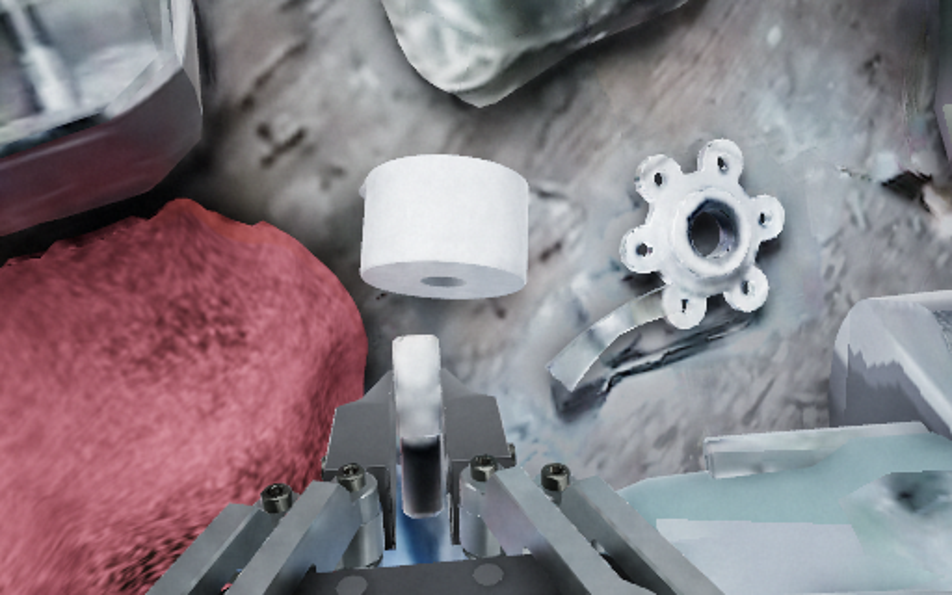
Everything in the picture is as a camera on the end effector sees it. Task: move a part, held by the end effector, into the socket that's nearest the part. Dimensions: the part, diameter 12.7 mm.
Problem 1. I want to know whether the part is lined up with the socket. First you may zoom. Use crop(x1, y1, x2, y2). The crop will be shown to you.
crop(280, 220, 570, 510)
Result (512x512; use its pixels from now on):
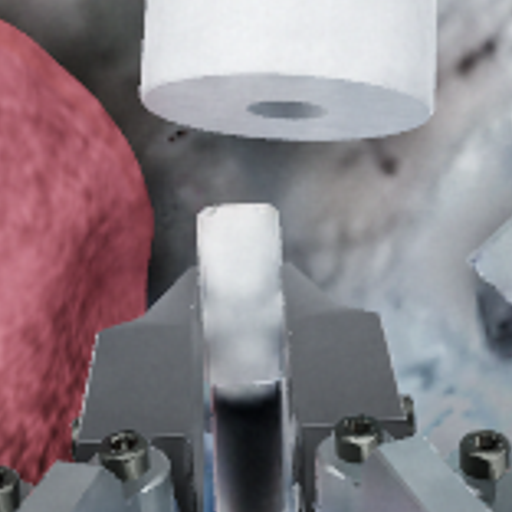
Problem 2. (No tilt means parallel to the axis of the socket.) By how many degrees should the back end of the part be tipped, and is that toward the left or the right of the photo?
6°, toward the left.
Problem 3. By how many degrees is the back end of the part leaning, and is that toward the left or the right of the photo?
6°, toward the right.
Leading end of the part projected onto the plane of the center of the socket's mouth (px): [243, 102]
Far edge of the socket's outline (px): [286, 119]
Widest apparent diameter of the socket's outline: 83 px
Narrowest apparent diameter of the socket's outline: 19 px
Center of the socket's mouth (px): [287, 110]
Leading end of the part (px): [237, 204]
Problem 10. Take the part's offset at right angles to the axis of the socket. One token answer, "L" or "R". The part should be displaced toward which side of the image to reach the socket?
R
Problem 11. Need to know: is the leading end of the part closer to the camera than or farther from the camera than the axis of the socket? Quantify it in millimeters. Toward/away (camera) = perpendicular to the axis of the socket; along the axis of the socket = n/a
Unclear from this view: probably between 9 mm closer and 1 mm farther. A closer look or another angle would help.
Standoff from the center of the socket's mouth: 16 mm
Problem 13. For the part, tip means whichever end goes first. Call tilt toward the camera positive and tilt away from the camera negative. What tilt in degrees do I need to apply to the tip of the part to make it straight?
-8°
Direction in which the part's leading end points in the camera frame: [-0.05, -1.00, 0.07]
